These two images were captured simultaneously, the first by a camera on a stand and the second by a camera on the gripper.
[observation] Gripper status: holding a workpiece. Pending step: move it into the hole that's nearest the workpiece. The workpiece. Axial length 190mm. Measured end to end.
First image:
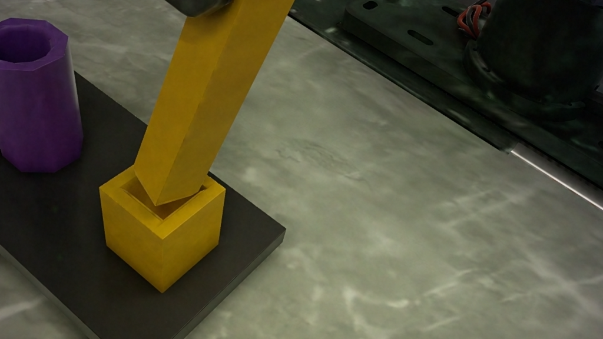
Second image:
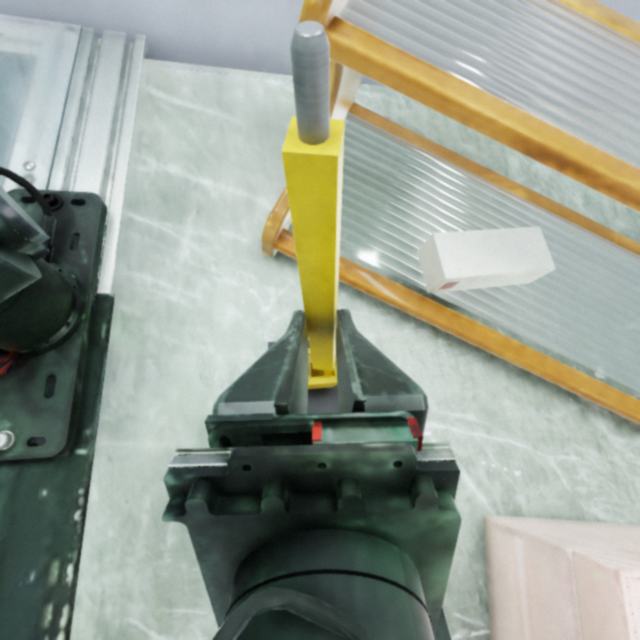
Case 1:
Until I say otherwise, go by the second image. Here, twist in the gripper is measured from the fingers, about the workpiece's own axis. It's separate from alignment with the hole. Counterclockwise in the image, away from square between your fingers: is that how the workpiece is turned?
No

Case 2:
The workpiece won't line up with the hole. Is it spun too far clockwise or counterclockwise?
It's spun 14.6° too far clockwise.

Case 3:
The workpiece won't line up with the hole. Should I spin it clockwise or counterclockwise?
Spin it 14.6° counterclockwise.

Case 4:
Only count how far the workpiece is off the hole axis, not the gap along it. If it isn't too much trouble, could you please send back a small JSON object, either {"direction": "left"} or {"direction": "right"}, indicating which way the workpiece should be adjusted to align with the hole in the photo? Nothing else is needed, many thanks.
{"direction": "left"}

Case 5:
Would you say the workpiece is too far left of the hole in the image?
No

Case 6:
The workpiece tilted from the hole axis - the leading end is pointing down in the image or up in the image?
down

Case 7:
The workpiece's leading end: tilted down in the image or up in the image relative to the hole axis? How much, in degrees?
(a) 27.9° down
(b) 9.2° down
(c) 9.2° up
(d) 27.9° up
b

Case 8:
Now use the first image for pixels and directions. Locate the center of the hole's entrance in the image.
(164, 187)

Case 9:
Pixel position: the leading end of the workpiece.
(163, 185)

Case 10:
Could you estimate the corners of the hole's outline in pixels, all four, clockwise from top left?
(121, 187), (165, 158), (205, 188), (163, 220)

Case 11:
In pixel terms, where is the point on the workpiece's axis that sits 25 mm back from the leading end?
(189, 126)

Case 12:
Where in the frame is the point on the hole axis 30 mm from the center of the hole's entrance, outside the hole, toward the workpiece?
(164, 113)

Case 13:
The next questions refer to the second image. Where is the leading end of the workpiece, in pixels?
(324, 362)

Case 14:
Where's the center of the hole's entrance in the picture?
(321, 365)

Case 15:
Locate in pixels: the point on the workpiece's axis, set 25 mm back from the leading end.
(323, 348)

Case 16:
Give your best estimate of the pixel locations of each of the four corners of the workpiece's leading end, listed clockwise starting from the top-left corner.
(316, 352), (334, 354), (332, 372), (313, 369)

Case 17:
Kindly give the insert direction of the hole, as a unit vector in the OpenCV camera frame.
[-0.17, 0.30, 0.94]

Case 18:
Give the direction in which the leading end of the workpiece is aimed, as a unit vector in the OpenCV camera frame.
[0.03, 0.45, 0.89]

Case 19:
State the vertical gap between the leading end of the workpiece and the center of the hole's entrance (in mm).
4

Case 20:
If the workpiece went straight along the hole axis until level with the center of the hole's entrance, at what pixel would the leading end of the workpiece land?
(323, 363)

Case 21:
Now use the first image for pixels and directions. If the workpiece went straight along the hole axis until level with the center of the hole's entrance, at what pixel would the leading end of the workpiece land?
(163, 193)
